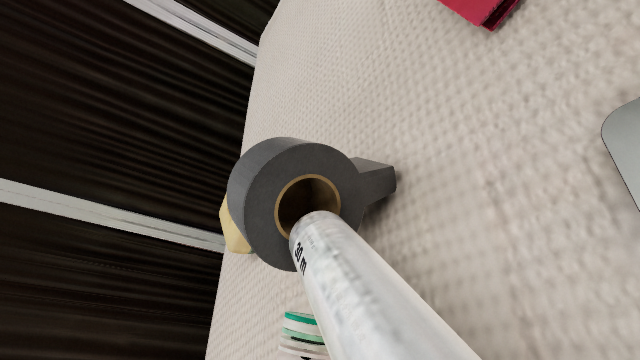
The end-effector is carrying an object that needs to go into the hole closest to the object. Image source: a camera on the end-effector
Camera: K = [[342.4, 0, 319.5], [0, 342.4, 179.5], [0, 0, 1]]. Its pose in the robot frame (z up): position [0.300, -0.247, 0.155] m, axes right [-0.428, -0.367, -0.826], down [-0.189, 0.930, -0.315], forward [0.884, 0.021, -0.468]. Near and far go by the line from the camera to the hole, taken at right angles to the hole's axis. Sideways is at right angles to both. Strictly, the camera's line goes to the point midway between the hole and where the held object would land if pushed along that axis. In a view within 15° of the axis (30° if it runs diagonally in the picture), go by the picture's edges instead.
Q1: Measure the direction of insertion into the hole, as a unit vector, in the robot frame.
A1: [1.00, 0.00, 0.00]
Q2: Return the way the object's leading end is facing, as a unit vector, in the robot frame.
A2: [0.98, -0.08, -0.17]
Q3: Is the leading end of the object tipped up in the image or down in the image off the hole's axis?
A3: Up
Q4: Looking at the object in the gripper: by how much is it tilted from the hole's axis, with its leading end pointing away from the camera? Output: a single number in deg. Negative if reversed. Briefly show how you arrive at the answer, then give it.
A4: Leading end at (318, 239)
50 mm back along its center line: (344, 279)
If it were straight, that would be at (363, 275)
The difference has a component of 11.8 px toward the camera
At about 1.65 px/mm, that's 11.8 / 1.65 = 7.2 mm
Its rear end leans asin(7.2 / 50) = 8° that way, so its leading end points away from the camera
Answer: 8
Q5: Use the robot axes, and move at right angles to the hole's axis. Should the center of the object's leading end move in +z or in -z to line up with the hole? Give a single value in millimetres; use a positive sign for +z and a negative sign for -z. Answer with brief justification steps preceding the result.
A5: Move down in the image ≈ -10.8 mm, along [0.00, 0.96, 0.29]
Move away from the camera ≈ -14.6 mm, along [0.00, 0.29, -0.96]
z: -10.8 × 0.29 + -14.6 × -0.96 = 10.9 mm
Answer: 10.9
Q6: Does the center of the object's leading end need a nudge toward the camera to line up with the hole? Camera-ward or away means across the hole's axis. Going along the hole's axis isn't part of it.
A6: Yes
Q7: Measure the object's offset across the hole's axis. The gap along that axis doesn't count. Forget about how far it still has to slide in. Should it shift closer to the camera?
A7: Yes
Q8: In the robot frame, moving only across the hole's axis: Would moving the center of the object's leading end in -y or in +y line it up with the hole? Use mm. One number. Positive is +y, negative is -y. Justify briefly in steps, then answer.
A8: Move down in the image ≈ -10.8 mm, along [0.00, 0.96, 0.29]
Move away from the camera ≈ -14.6 mm, along [0.00, 0.29, -0.96]
y: -10.8 × 0.96 + -14.6 × 0.29 = -14.6 mm
Answer: -14.6
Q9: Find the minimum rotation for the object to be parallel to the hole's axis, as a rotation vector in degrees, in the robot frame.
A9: [0, -10, 5]
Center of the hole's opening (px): (308, 209)
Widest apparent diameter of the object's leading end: 61 px
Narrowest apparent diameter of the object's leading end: 55 px
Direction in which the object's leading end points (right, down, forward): [-0.25, -0.21, 0.95]
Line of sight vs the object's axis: 26°
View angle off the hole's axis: 29°
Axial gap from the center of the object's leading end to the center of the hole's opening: 5.1 mm
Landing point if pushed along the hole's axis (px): (315, 236)
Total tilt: 11°
